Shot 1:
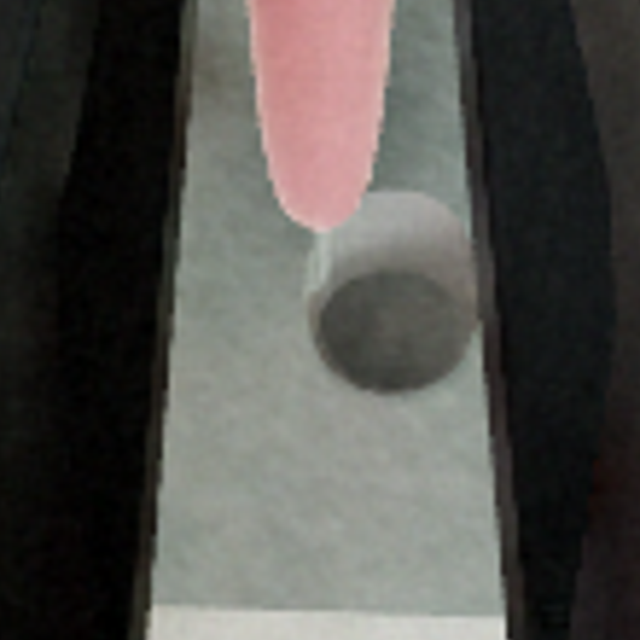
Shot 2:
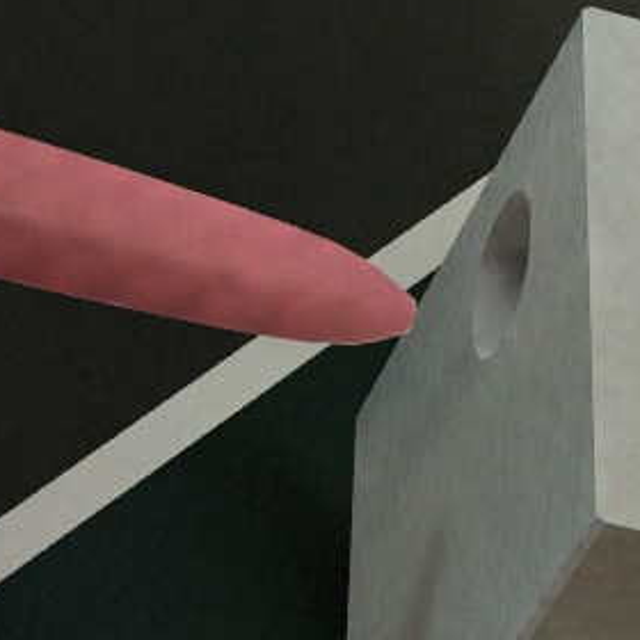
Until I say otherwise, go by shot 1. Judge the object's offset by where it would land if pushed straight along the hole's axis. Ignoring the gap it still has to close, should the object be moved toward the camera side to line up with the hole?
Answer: Yes
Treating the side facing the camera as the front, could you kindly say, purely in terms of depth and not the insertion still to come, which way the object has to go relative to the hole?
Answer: Toward the front
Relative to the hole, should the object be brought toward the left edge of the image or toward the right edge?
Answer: It should be brought toward the right edge.
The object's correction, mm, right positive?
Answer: 5.9 mm
